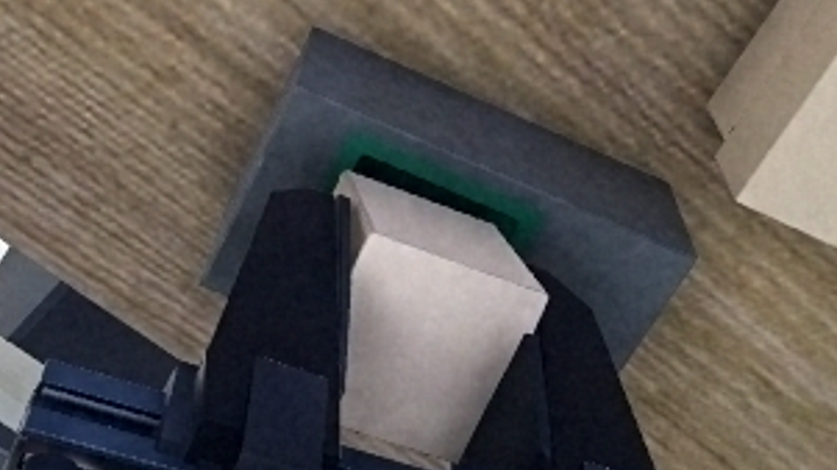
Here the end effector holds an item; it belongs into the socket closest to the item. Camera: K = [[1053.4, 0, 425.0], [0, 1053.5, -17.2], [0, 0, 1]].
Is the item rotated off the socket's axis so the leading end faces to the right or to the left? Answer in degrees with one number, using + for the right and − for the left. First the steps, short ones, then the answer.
Leading end at x=388, y=273
20 mm back along its center line: x=411, y=324
If it were straight, that would be at x=383, y=352
The difference has a component of 26.0 px to the right
At about 6.43 px/mm, that's 26.0 / 6.43 = 4.0 mm
Its back end leans asin(4.0 / 20) = 12° that way, so its leading end points to the left
=> -12
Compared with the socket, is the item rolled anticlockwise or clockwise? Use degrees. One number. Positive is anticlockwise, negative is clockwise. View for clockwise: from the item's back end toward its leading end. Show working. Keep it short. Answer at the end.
Across its leading end, its midline runs from x=355, y=349 to x=422, y=197
Matched to the socket, that would run from x=354, y=349 to x=422, y=197
So it's rolled about 0°
=> 0
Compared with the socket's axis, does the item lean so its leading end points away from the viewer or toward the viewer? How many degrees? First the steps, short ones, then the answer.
Leading end at x=388, y=273
20 mm back along its center line: x=411, y=324
If it were straight, that would be at x=383, y=352
The difference has a component of 25.1 px toward the viewer
At about 5.25 px/mm, that's 25.1 / 5.25 = 4.8 mm
Its back end leans asin(4.8 / 20) = 14° that way, so its leading end points away from the viewer
=> 14° away
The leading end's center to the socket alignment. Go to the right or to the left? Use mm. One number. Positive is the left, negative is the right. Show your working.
Leading end at x=388, y=273, socket at x=405, y=253
Gap along the axis ≈ 6.0 mm
Pushed straight in, it lands at x=390, y=253
Its miss has a component of 14.9 px to the left
Scale that way ≈ 5.59 px/mm
Offset = 14.9 / 5.59 = 2.7 mm
=> -2.7
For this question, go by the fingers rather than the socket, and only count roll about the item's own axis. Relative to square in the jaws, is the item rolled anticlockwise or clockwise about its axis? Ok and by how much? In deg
1° clockwise
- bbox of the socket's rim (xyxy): [290, 151, 522, 347]
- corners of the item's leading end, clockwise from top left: x=343, y=168, x=498, y=225, x=432, y=374, x=275, y=323
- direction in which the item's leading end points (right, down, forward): [-0.21, -0.12, 0.97]
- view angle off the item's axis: 25°
